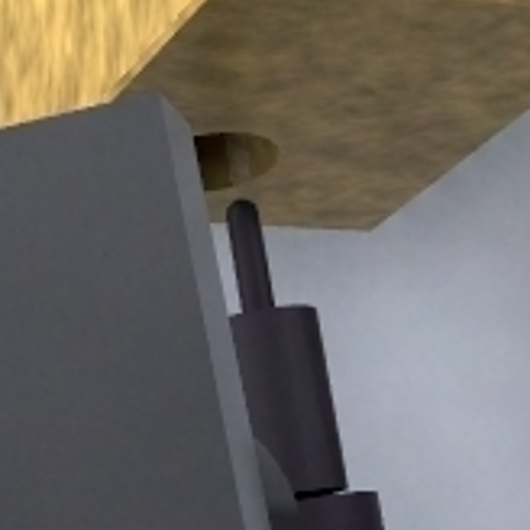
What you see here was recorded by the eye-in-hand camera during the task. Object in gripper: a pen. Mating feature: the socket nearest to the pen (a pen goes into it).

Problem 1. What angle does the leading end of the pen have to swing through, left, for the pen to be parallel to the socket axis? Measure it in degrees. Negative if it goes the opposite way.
-1
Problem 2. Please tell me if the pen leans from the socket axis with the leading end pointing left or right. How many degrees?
1° left
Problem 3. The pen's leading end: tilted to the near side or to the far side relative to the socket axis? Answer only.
near side
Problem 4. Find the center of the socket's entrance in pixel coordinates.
(208, 163)
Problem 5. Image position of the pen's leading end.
(239, 199)
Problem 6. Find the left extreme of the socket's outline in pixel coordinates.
(135, 175)
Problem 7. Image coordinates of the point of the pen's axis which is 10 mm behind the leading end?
(264, 345)
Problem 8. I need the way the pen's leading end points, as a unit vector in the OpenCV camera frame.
[-0.19, -0.94, 0.28]
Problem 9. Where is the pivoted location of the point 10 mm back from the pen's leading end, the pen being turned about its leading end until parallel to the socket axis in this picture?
(261, 340)
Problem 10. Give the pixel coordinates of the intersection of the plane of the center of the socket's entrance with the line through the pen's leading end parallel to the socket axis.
(233, 160)
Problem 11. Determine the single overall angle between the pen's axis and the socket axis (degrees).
9
